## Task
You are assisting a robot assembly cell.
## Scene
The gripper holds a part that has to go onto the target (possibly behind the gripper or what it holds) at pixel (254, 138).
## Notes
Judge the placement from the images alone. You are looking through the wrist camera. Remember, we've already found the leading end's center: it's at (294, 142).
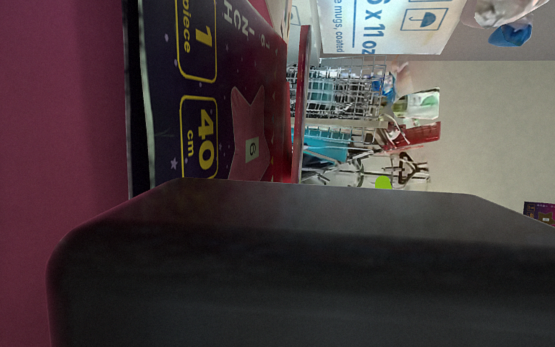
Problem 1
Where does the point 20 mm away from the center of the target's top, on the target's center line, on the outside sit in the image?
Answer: (281, 139)
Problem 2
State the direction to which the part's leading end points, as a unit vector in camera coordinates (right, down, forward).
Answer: [-1.00, -0.06, 0.04]
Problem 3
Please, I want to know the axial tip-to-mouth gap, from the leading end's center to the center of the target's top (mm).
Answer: 24 mm
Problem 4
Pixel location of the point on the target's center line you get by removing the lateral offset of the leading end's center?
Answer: (286, 140)
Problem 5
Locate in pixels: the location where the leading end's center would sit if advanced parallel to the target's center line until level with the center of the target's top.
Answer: (266, 141)
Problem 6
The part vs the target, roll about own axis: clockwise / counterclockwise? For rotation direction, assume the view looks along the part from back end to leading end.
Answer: counterclockwise
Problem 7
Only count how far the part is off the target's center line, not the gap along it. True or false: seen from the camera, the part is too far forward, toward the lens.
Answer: False
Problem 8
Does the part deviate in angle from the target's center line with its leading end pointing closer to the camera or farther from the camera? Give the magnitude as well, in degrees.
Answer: closer, 10°
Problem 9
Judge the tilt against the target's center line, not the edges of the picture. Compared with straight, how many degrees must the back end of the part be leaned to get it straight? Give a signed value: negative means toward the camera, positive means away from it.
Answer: -10°
